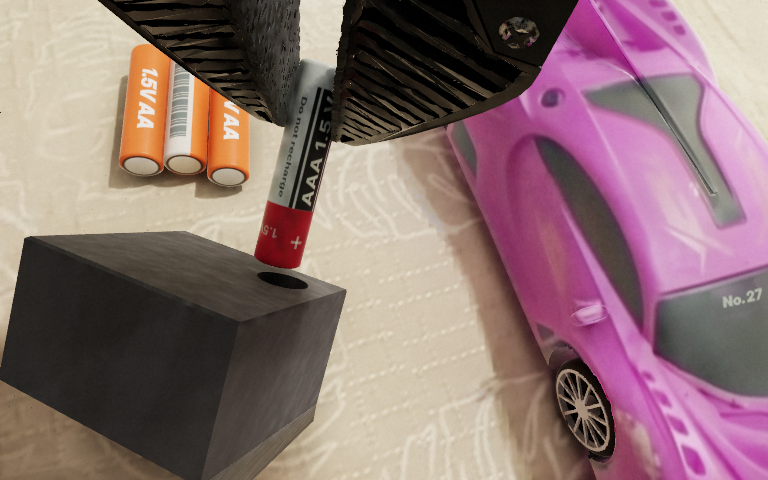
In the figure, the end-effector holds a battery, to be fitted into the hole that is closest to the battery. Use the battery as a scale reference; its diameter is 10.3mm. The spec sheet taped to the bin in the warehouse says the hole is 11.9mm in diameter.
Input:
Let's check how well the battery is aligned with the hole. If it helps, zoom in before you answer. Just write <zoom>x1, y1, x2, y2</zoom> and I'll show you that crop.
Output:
<zoom>190, 90, 450, 350</zoom>
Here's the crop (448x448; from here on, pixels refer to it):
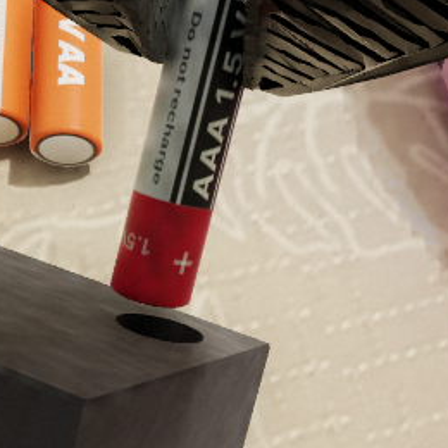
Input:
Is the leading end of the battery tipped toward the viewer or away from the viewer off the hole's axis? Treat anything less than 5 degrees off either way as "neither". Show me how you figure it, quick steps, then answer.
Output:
If it were straight, the battery would be seen about 77° from end-on
It's seen about 76° from end-on
Its rear end leans 77 - 76 = 1° toward the viewer, so its leading end points away from the viewer
So: neither
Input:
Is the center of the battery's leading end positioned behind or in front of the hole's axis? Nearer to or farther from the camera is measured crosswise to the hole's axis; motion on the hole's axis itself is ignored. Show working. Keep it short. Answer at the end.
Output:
Leading end at (147, 304), hole at (160, 328)
Gap along the axis ≈ 3.7 mm
Pushed straight in, it lands at (140, 331)
Its miss has a component of 8.1 px toward the viewer
Scale that way ≈ 1.94 px/mm
Offset = 8.1 / 1.94 = 4.2 mm
So: in front
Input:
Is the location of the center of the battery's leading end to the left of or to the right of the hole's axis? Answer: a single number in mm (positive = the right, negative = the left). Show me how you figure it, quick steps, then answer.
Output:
Leading end at (147, 304), hole at (160, 328)
Gap along the axis ≈ 3.7 mm
Pushed straight in, it lands at (140, 331)
Its miss has a component of 17.8 px to the left
Scale that way ≈ 7.79 px/mm
Offset = 17.8 / 7.79 = 2.3 mm
So: -2.3
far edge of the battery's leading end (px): (150, 295)
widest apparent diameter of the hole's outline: 91 px
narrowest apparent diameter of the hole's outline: 22 px
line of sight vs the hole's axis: 76 degrees
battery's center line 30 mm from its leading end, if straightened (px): (205, 73)
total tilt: 1 degree
